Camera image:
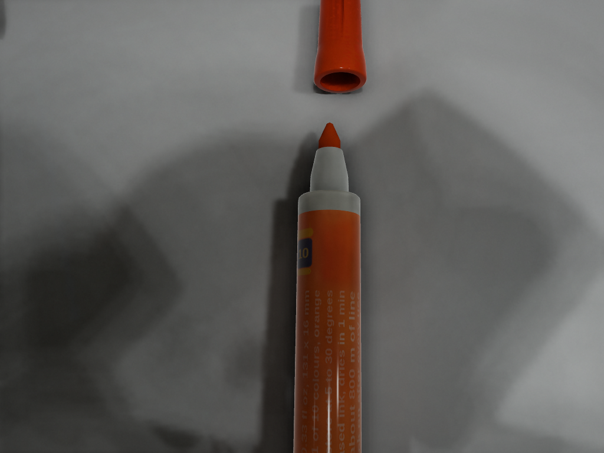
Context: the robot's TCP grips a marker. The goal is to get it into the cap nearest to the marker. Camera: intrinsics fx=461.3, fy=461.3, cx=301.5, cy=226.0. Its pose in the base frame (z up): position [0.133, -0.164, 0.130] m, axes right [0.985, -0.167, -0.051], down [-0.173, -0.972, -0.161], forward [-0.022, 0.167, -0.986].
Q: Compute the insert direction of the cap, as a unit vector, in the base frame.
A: [0.19, 0.98, 0.00]
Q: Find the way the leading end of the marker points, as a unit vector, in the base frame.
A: [0.18, 0.98, -0.06]
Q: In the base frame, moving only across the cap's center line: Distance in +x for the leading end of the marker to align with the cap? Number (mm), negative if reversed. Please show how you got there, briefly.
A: Move right ≈ 2.8 mm, along [0.98, -0.19, 0.02]
Move away from the camera ≈ 0.1 mm, along [0.02, 0.00, -1.00]
x: 2.8 × 0.98 + 0.1 × 0.02 = 2.7 mm
Answer: +2.7
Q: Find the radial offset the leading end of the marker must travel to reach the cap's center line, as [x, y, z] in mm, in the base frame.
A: [2.8, -0.5, -0.1]
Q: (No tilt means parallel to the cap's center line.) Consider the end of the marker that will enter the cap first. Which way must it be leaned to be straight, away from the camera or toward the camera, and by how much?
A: Toward the camera, 3°
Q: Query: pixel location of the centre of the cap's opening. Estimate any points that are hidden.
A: (340, 81)
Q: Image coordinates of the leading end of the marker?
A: (329, 122)
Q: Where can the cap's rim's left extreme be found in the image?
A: (320, 82)
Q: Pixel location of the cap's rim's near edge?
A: (340, 72)
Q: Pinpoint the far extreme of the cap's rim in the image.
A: (339, 90)
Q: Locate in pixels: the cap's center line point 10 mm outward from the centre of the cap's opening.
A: (339, 115)
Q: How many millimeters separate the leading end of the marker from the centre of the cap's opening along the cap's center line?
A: 11.9 mm
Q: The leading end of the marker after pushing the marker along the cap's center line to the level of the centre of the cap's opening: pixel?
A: (330, 81)
